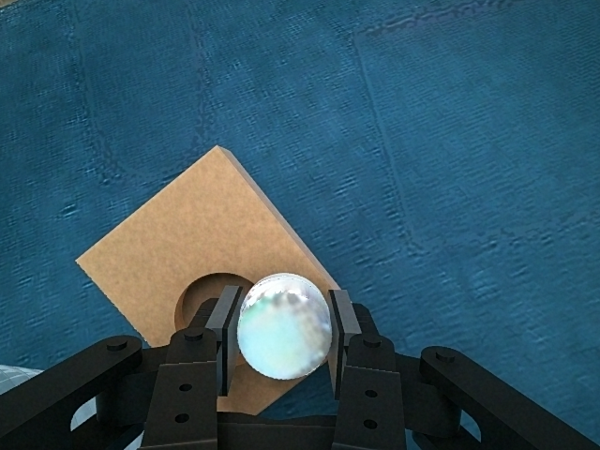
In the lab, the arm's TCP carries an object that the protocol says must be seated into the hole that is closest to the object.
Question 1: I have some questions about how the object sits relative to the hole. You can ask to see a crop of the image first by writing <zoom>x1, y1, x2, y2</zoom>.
<zoom>160, 80, 530, 450</zoom>
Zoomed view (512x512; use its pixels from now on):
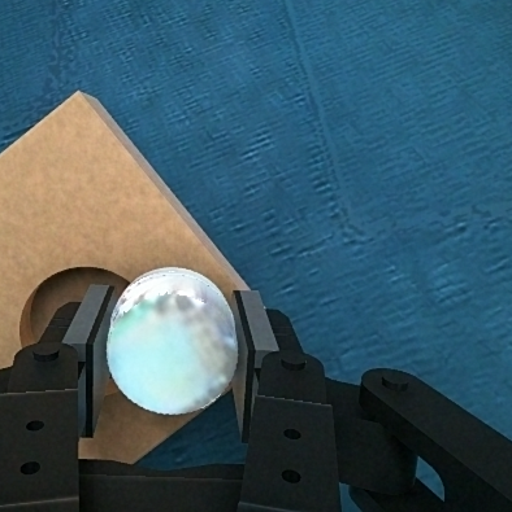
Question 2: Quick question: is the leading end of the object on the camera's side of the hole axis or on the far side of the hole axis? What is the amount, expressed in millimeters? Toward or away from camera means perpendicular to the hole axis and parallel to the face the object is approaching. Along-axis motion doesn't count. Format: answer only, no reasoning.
camera's side, 11.5 mm
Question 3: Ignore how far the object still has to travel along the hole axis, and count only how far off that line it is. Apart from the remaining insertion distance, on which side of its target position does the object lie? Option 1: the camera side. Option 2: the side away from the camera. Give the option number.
1
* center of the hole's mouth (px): [87, 333]
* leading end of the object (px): [172, 323]
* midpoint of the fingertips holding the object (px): [173, 330]
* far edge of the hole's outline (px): [71, 396]
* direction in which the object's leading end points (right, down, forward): [-0.02, -0.16, 0.99]
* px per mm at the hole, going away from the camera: 3.4
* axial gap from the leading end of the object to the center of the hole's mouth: 8.9 mm
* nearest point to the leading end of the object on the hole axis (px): [82, 344]
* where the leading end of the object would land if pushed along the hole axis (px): [173, 313]
